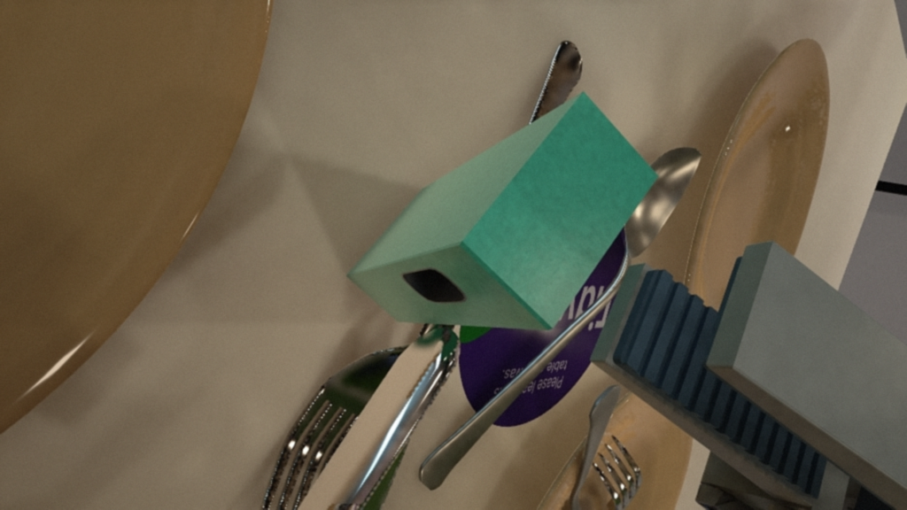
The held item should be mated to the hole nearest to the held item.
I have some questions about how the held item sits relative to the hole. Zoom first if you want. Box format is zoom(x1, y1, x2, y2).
zoom(300, 210, 570, 480)
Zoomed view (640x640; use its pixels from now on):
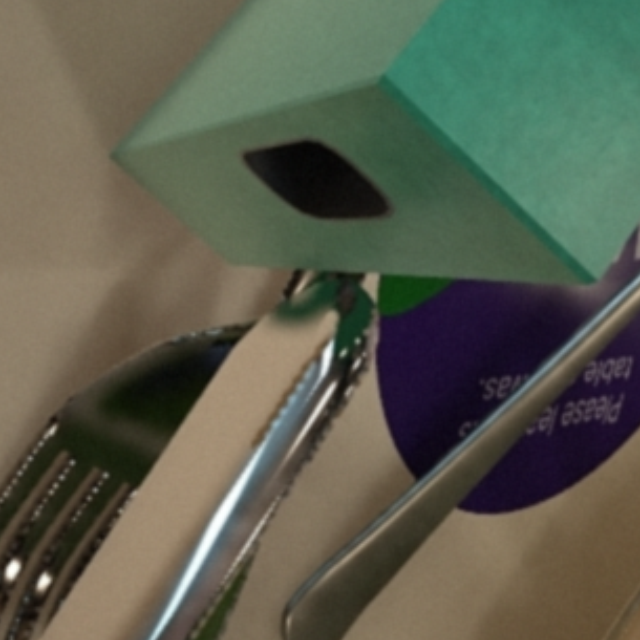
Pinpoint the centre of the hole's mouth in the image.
(312,182)
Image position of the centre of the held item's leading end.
(343,291)
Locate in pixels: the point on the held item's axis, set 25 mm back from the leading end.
(169,552)
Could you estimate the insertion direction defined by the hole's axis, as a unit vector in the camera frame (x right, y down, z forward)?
[0.60, -0.74, 0.32]
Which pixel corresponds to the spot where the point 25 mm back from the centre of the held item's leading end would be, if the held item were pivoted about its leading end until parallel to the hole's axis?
(150,541)
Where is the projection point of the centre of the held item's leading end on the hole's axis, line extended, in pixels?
(270,235)
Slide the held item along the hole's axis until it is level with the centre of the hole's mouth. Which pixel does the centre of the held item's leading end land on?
(385,237)
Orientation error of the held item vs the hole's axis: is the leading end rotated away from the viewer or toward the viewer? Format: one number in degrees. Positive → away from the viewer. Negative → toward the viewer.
+8
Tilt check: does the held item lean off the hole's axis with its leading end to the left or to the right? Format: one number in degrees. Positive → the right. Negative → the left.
-3
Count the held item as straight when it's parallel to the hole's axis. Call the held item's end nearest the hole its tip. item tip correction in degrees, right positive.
3
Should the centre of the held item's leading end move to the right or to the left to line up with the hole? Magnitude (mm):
left, 7.8 mm
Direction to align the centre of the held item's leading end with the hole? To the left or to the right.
left
